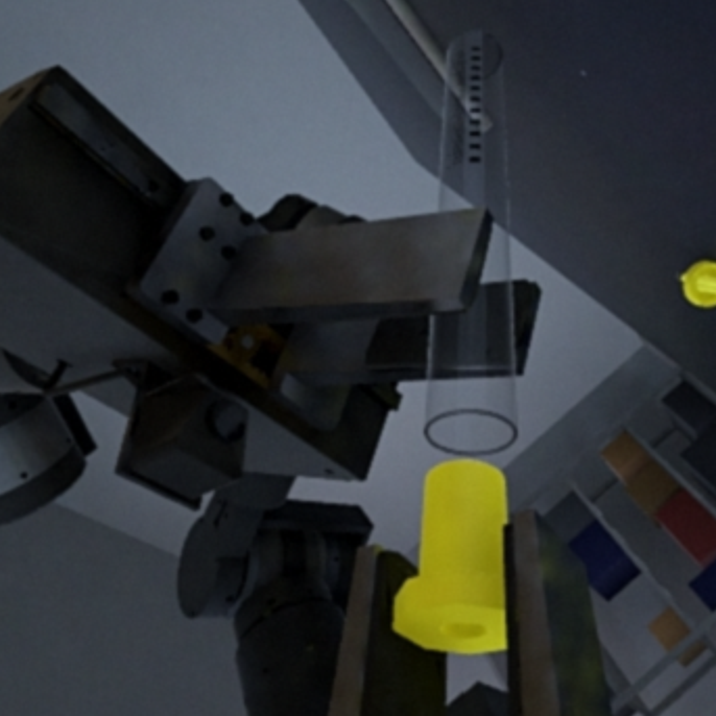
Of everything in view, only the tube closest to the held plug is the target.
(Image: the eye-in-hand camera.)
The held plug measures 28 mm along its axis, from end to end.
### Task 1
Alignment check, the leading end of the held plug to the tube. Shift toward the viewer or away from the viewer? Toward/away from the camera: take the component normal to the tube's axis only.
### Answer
Toward

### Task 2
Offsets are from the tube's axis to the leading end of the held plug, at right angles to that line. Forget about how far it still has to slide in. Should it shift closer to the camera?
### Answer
Yes

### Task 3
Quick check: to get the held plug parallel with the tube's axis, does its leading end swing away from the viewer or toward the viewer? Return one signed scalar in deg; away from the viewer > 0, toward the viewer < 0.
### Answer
-6

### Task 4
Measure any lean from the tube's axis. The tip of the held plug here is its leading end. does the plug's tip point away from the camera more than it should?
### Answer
yes

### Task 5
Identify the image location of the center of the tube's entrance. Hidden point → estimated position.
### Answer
(470, 435)

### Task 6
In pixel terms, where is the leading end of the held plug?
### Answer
(465, 480)

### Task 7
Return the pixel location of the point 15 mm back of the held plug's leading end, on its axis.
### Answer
(464, 553)

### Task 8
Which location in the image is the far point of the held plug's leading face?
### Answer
(464, 499)

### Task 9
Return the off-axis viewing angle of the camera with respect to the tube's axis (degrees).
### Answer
62°

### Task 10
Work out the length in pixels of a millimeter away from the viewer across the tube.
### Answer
2.4

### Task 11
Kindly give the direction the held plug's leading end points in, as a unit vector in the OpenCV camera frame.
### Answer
[0.03, -0.71, 0.70]

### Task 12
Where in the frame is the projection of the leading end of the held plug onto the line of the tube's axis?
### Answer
(470, 468)

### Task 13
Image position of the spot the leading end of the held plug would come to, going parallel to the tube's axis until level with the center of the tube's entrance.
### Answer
(465, 448)
